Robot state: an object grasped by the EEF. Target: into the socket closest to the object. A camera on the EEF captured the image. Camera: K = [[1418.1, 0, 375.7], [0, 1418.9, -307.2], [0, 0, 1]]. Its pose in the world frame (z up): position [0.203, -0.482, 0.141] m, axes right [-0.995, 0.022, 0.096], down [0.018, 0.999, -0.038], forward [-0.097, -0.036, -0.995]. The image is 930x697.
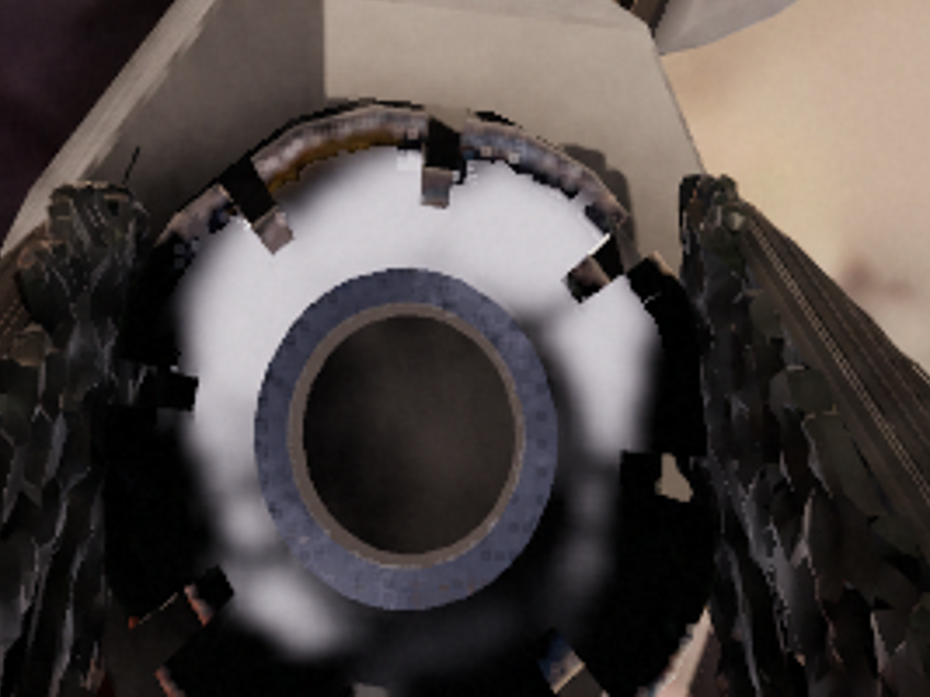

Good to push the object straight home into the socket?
Not yet. Swing the object's back end 26.4° away from the camera, pivoting on its leading end. Then push it straight in.
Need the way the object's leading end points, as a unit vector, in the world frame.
[-0.11, 0.43, -0.90]
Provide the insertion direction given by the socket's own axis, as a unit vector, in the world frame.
[0.00, 0.00, -1.00]
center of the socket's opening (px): [395, 371]
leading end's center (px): [409, 430]
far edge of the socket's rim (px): [462, 638]
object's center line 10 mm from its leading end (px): [406, 430]
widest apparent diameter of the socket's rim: 562 px
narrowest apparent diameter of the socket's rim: 525 px
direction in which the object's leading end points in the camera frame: [0.04, 0.46, 0.89]
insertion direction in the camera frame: [-0.10, 0.04, 0.99]
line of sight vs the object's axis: 0.9°
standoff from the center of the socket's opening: 9.3 mm
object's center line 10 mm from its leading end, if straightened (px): [428, 507]
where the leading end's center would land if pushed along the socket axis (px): [394, 372]
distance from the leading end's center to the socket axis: 0.1 mm
